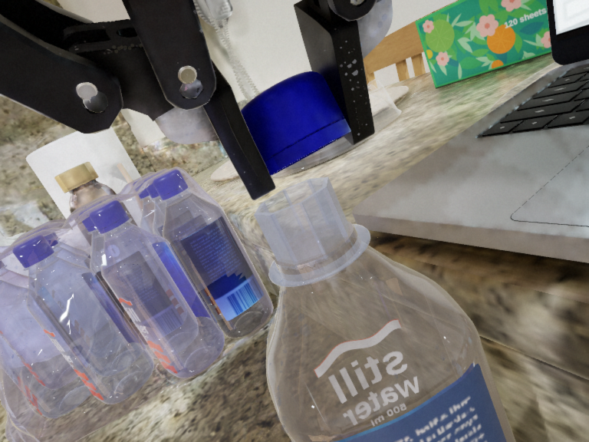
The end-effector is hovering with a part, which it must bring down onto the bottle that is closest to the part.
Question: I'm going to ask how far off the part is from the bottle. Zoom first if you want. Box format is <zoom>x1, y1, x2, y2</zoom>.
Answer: <zoom>170, 10, 400, 240</zoom>
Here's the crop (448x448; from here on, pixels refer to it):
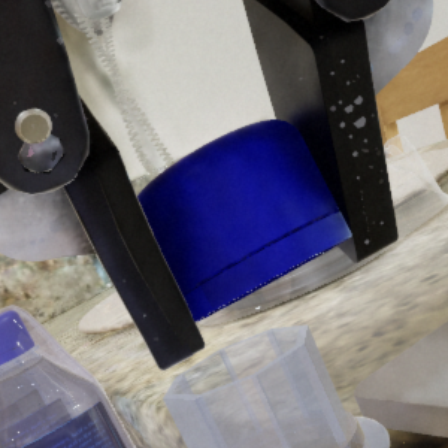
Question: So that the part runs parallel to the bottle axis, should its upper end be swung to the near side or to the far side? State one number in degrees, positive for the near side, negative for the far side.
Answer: 11
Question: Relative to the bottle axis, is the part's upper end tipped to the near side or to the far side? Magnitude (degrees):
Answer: 11° to the far side
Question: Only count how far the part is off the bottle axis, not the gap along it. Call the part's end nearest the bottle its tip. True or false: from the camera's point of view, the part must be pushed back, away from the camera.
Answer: False
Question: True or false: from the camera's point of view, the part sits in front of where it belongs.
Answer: False
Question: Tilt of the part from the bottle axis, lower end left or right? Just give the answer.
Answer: Right
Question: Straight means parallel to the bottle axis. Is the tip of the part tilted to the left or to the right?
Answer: The tip is tilted to the right.
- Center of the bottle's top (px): [236, 361]
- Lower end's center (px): [269, 282]
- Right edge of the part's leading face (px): [352, 236]
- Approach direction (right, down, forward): [0.41, 0.86, 0.30]
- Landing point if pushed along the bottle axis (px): [286, 321]
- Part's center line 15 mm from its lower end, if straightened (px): [228, 191]
